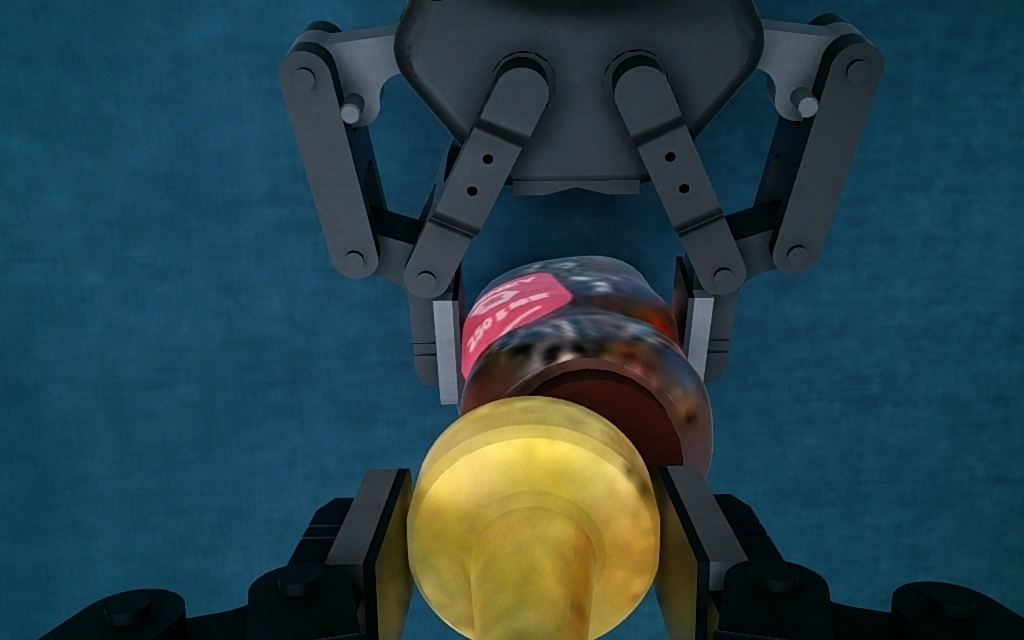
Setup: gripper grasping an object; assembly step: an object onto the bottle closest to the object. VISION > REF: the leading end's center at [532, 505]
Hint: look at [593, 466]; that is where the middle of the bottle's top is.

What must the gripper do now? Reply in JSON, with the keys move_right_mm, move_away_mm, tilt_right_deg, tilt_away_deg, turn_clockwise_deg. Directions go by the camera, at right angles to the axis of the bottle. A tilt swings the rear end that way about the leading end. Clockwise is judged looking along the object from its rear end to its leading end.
{"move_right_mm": 12.5, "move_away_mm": 4.9, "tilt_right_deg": 2, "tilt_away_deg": -4, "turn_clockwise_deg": 0}
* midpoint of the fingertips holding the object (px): [533, 534]
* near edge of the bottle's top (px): [580, 380]
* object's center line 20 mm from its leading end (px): [533, 565]
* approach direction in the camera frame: [0.00, -0.20, 0.98]
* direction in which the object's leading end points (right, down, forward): [0.02, -0.26, 0.96]
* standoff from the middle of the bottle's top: 0.027 m
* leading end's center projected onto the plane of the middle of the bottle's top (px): [529, 453]
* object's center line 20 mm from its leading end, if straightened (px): [535, 558]
